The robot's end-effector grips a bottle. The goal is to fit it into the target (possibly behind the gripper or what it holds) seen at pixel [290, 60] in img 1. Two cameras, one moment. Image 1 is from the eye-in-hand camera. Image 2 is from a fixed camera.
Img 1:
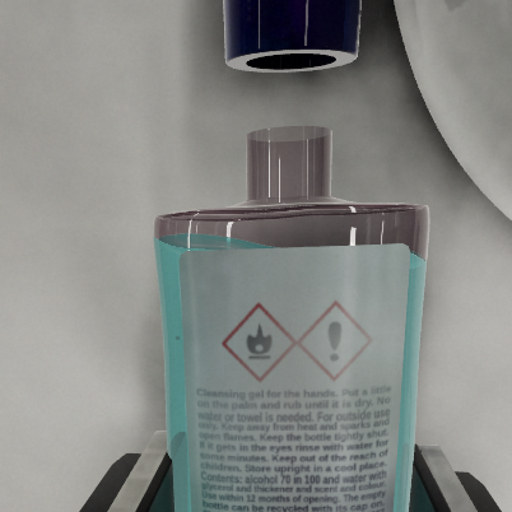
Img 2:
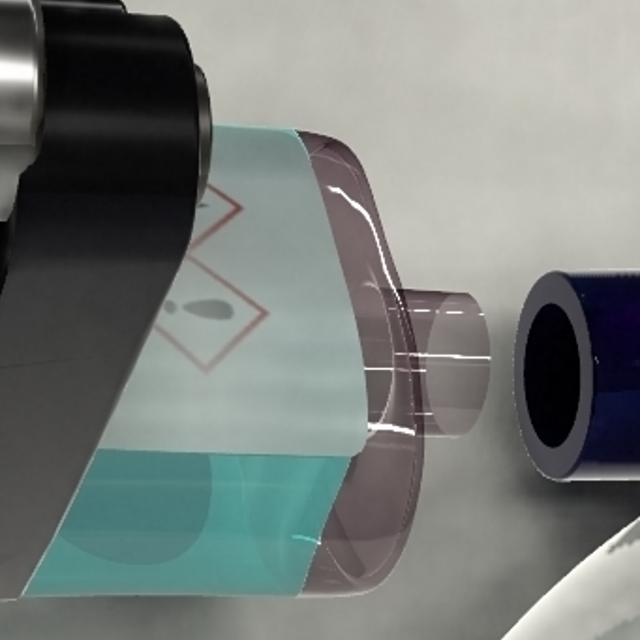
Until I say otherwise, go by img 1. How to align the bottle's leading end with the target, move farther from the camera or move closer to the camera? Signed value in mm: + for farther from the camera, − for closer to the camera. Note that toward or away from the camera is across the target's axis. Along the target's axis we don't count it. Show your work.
Img 1: leading end at (288, 134), target at (290, 60)
Img 2: leading end at (457, 364), target at (552, 375)
Let g be the gap along the axis, d the offset away from img 1's camera, and s the offset to the right in img 1
s ≈ -0.3 mm
In img 1 it looks 10.8 mm out along the axis: 0.99 g + 0.16 d = 10.8
In img 2 it looks -1.3 mm across the axis (down is positive): 0.61 d + 0.79 s = -1.3
Solving: g = 11.2 mm, d = -1.7 mm
So: +1.7

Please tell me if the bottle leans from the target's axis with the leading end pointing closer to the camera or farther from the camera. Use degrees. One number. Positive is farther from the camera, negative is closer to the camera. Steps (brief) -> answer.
If it were straight, the bottle would be seen about 86° from end-on
It's seen about 81° from end-on
Its tail end leans 86 - 81 = 5° closer to the camera, so its leading end points farther from the camera
So: +5
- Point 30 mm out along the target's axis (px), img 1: (290, 245)
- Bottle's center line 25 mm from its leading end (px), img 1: (288, 281)
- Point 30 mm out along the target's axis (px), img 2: (277, 381)
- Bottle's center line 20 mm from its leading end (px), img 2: (274, 356)
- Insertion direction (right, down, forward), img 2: [0.92, -0.02, 0.39]
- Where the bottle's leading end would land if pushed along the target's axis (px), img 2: (557, 362)
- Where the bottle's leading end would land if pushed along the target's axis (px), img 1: (288, 59)

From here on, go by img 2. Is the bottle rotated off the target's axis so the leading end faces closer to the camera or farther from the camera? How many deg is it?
4° farther

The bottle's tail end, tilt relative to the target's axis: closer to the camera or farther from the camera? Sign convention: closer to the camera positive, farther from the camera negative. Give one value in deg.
+4

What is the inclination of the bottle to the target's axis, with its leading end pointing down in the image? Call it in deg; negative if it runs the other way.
+3

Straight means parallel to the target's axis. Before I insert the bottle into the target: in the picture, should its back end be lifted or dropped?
Dropped

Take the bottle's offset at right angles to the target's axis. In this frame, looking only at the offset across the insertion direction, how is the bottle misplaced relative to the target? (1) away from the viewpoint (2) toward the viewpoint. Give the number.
2
